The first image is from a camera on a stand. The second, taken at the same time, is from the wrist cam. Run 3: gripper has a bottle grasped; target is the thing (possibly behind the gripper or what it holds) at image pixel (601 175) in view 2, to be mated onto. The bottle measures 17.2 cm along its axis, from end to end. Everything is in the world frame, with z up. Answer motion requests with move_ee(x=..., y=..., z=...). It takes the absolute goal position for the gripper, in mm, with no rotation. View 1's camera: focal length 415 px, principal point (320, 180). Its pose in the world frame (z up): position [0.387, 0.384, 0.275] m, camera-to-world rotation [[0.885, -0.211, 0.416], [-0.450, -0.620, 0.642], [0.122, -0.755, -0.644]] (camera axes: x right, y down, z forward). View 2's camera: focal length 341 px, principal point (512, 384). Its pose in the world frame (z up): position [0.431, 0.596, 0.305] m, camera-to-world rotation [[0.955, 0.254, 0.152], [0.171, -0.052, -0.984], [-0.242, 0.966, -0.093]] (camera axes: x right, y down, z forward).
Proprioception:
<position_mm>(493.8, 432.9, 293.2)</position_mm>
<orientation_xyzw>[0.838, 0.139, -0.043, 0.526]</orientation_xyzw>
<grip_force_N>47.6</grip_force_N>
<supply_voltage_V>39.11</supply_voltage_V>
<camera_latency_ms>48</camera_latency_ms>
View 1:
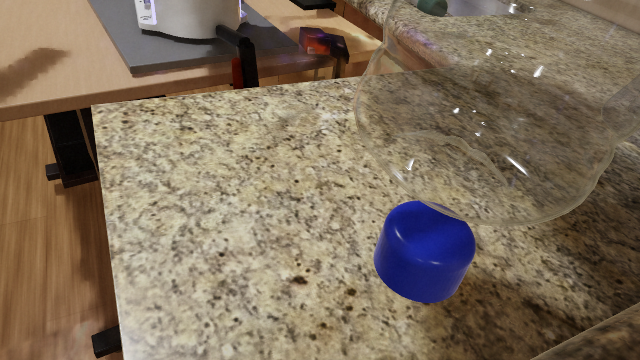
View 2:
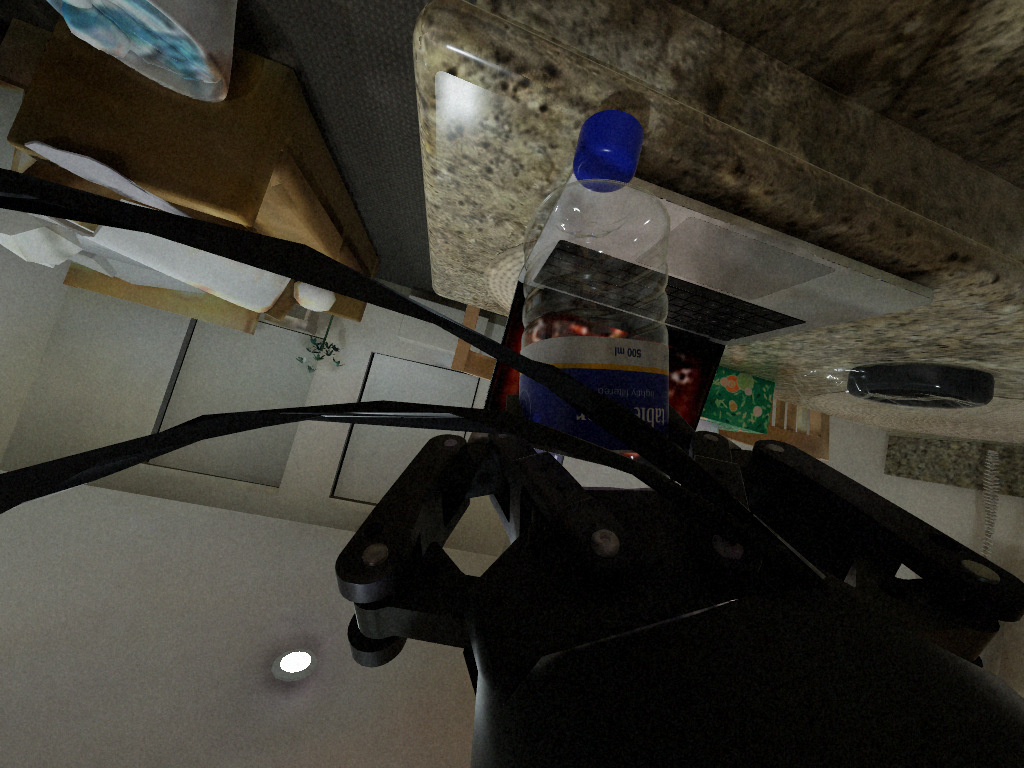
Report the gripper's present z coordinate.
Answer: 293.2
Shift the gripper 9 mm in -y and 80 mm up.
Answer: move_ee(x=493.8, y=423.9, z=373.2)
